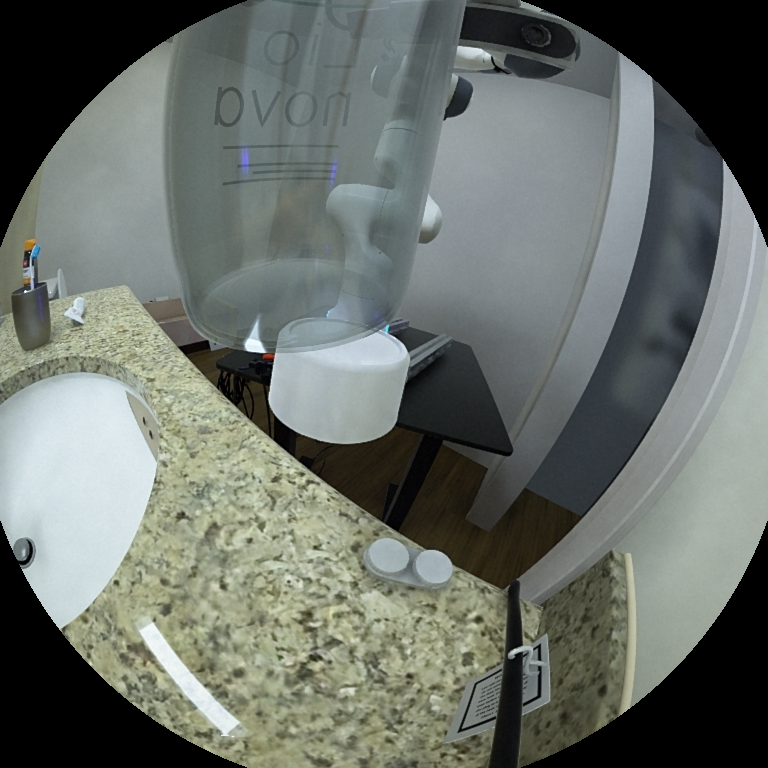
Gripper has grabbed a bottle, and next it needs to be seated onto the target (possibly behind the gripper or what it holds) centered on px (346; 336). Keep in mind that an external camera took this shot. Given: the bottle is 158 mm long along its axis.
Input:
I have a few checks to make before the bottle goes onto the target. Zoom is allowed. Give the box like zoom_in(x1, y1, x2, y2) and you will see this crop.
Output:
zoom_in(130, 60, 530, 460)
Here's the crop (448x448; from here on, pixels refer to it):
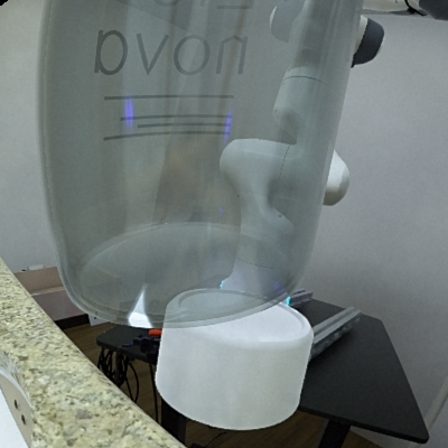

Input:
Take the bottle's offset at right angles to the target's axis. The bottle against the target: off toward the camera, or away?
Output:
away

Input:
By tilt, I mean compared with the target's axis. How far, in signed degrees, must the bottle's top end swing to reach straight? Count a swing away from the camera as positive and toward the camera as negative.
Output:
+13°

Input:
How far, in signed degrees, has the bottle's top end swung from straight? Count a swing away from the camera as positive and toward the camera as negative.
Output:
-13°

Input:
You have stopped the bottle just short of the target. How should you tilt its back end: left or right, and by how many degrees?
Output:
Right, 8°

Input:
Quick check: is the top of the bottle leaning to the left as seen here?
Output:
Yes.

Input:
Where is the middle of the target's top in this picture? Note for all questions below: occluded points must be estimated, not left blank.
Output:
(242, 309)

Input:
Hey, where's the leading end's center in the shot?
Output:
(184, 263)

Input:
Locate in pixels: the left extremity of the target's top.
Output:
(169, 298)

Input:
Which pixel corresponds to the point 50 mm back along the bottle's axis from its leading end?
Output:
(197, 37)

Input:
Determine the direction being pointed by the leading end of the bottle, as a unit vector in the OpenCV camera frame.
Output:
[-0.14, 0.74, 0.66]

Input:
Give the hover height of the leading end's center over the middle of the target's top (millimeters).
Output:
7.4 mm

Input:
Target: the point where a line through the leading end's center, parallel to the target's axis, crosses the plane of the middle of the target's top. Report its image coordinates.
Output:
(180, 293)

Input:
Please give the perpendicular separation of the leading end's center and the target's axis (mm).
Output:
15.7 mm
